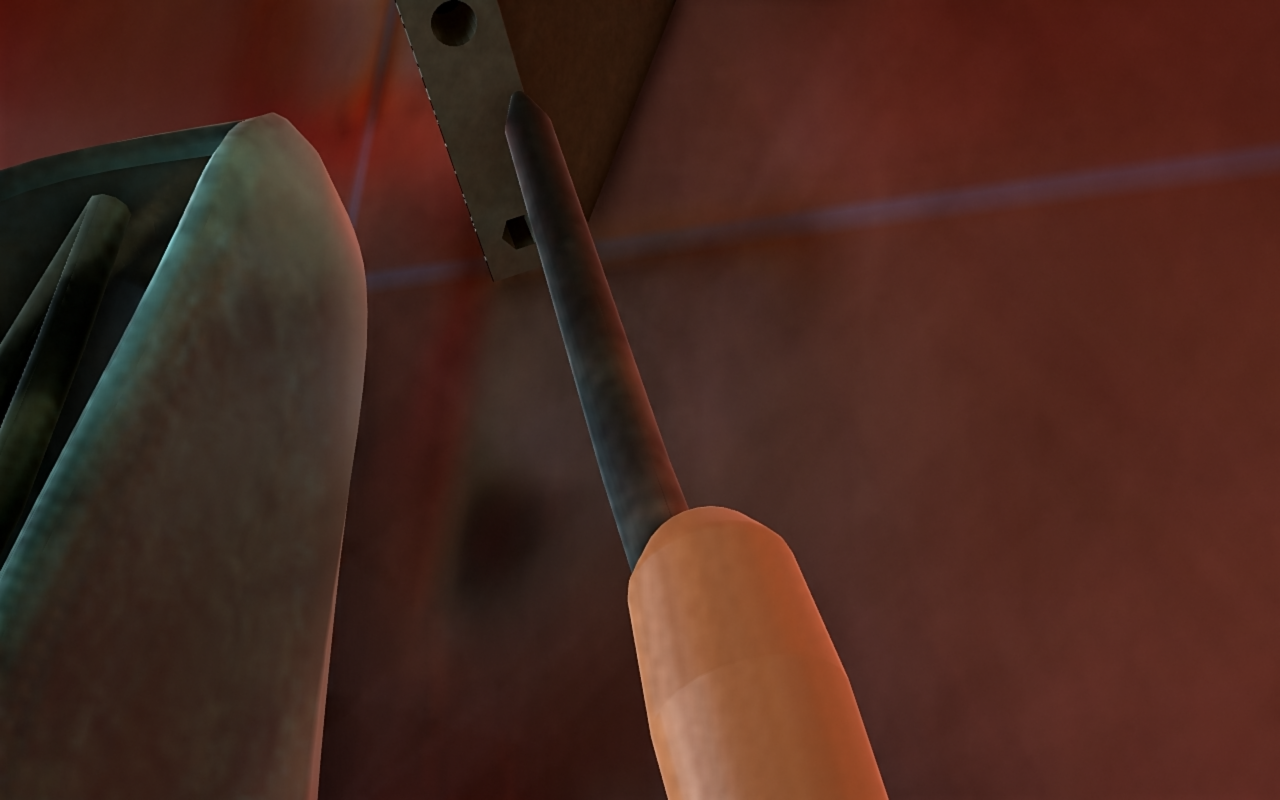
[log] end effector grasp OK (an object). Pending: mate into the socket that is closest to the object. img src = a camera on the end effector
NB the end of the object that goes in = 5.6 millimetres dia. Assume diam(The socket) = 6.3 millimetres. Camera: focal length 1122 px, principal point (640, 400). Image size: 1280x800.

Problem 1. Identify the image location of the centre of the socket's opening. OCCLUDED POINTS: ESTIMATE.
(454, 23)
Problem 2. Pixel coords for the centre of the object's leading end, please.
(519, 98)
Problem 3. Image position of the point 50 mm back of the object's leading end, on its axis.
(592, 353)
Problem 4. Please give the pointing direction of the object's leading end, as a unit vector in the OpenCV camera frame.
[-0.21, -0.66, 0.73]
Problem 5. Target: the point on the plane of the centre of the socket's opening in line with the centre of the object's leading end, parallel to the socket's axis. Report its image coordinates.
(488, 36)
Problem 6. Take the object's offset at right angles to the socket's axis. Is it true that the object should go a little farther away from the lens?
No
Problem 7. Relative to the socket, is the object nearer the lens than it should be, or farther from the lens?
Farther
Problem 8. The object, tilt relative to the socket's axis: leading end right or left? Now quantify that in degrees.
Right, 4.8°
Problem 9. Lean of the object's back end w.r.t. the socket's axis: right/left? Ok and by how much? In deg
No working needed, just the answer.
Left, 4.8°
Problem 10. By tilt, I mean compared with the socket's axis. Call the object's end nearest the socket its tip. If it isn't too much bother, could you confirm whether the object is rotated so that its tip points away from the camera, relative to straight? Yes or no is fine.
No
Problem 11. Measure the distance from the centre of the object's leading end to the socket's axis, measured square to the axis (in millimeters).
5 mm
